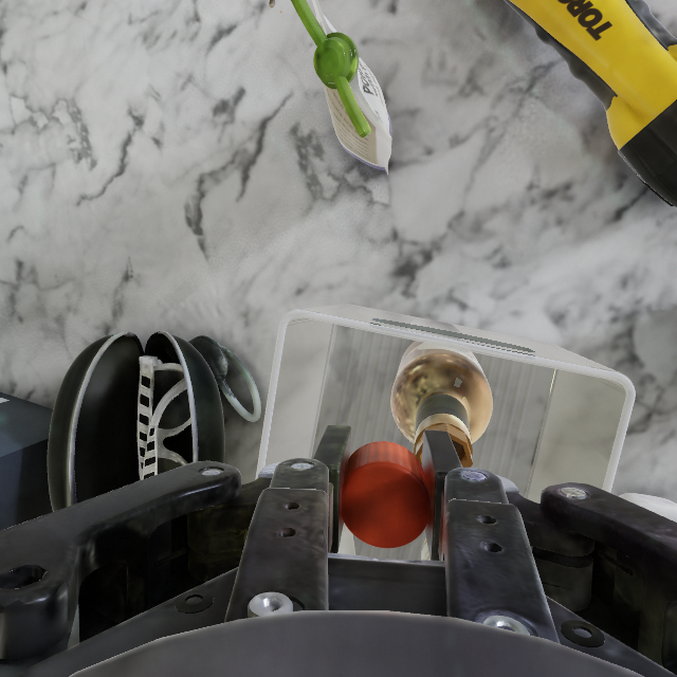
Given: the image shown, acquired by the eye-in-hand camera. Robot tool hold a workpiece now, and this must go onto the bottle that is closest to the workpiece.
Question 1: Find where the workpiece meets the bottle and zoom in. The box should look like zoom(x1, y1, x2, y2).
zoom(290, 310, 580, 600)
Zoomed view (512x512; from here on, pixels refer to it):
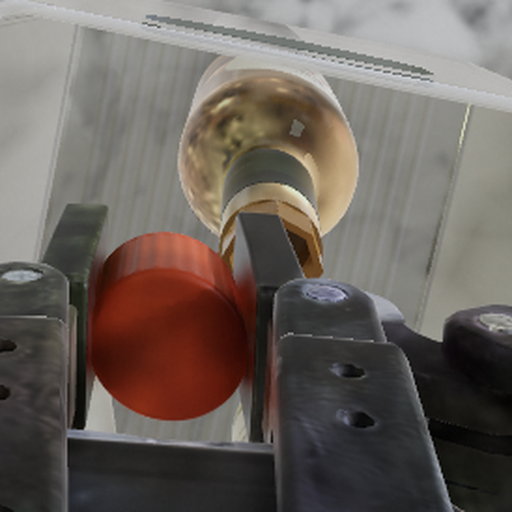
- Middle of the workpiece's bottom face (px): (166, 299)
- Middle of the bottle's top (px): (271, 264)
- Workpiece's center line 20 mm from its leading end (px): (168, 356)
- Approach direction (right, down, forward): [0.17, -0.11, 0.98]
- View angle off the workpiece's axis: 22°
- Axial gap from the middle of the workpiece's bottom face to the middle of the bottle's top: 32.2 mm
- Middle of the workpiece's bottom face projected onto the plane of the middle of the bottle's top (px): (181, 240)
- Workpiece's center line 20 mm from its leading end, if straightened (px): (153, 351)
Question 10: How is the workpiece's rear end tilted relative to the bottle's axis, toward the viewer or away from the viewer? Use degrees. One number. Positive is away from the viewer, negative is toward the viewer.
1
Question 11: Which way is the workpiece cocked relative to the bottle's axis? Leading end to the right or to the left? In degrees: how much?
Left, 6°
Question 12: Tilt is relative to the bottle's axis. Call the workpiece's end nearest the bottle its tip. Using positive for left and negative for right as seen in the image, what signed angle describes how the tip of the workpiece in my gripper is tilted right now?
6°
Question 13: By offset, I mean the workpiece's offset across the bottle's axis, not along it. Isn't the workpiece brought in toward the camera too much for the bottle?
Yes
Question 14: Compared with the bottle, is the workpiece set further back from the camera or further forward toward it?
Further forward
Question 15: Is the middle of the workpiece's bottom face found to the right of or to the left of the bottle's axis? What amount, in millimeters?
Left, 17.2 mm
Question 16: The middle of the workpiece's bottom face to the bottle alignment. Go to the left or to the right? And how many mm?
Right, 17.2 mm
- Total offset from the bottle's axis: 17.4 mm
